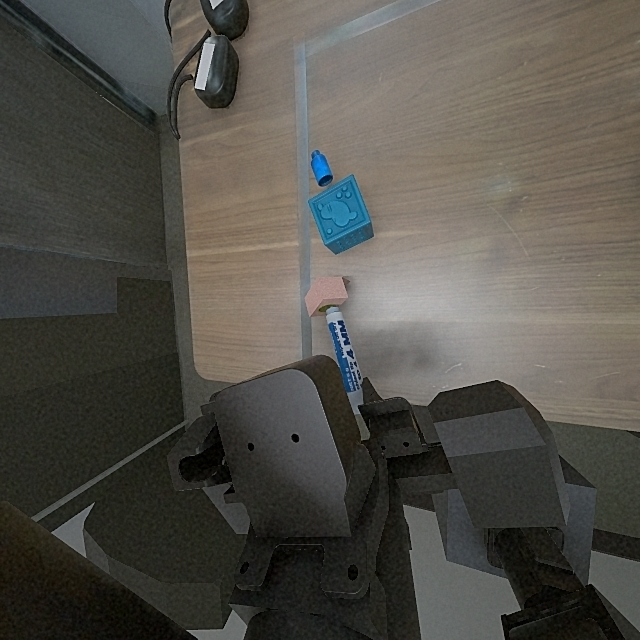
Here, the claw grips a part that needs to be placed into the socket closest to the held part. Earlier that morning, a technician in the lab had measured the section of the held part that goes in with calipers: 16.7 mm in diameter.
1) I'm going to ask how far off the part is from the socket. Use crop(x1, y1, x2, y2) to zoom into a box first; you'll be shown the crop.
crop(290, 270, 390, 370)
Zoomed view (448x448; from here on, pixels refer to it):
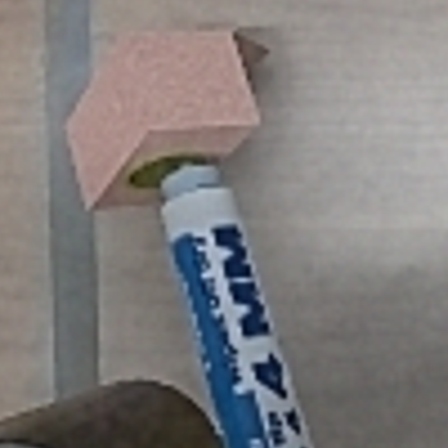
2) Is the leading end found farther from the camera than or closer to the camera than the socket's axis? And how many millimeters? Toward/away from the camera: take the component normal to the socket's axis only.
Hard to tell from this view: somewhere between 23.0 mm closer and 10.0 mm closer. A closer look or another angle would help.
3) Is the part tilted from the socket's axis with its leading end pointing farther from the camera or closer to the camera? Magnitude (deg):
closer, 0.5 degrees
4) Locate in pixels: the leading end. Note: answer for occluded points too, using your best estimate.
[185, 163]
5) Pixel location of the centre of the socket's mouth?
[165, 172]
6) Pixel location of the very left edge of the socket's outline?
[129, 182]
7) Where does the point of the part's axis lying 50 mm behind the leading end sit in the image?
[246, 373]
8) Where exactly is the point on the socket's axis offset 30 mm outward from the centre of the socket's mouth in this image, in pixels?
[197, 286]
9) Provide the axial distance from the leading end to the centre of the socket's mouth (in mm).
4.3 mm
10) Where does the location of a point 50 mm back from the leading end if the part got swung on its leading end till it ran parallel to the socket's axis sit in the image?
[246, 373]
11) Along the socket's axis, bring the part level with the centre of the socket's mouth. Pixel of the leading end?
[180, 146]
